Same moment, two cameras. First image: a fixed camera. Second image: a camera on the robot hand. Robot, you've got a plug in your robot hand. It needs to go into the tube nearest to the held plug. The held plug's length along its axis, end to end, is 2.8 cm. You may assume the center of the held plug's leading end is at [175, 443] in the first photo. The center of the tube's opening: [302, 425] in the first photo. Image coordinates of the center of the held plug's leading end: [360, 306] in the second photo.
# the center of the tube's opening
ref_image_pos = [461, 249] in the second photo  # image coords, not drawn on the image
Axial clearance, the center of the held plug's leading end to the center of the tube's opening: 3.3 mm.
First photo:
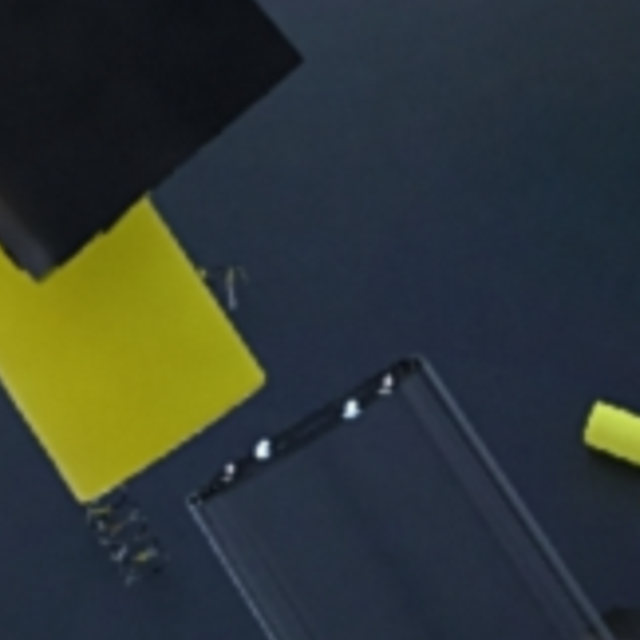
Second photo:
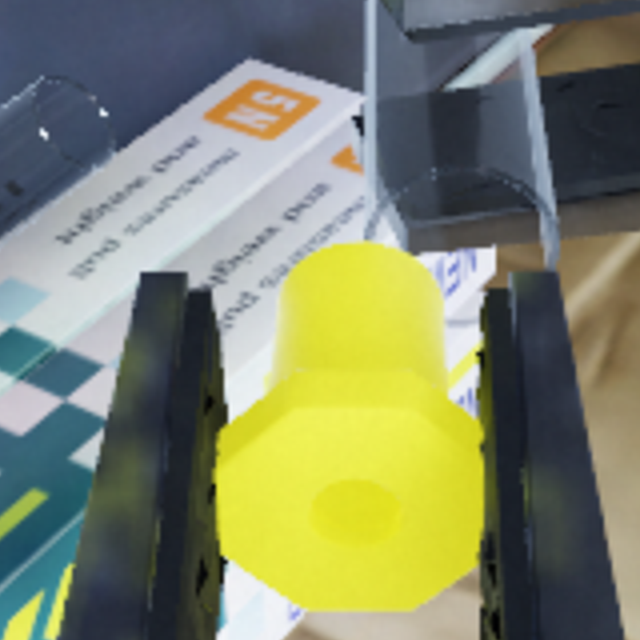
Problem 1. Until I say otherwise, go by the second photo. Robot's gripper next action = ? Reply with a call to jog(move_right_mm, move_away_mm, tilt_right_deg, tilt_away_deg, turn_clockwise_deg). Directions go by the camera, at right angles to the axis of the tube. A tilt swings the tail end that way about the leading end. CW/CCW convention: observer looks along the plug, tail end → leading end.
jog(9.8, -4.1, 0, -1, 0)
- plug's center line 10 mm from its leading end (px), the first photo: [96, 323]
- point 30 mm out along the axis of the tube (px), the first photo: [64, 56]
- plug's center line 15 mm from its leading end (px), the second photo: [358, 409]
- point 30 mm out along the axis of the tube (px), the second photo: [474, 456]
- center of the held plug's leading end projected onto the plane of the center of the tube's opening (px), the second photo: [361, 286]
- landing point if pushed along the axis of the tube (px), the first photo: [200, 484]
